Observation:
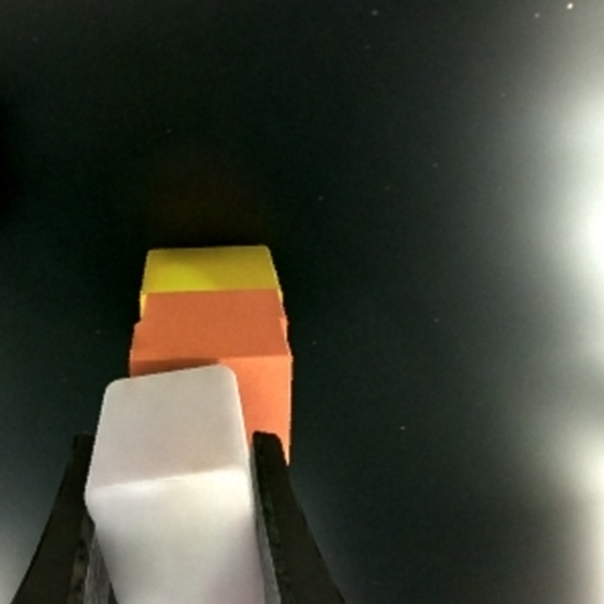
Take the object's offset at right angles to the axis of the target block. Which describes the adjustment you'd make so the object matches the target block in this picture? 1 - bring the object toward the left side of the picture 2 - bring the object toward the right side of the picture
2

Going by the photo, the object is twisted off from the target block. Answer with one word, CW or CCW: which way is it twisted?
CCW

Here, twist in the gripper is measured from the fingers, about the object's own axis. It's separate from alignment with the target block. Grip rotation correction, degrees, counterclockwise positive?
-9°

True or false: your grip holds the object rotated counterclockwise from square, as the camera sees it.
True
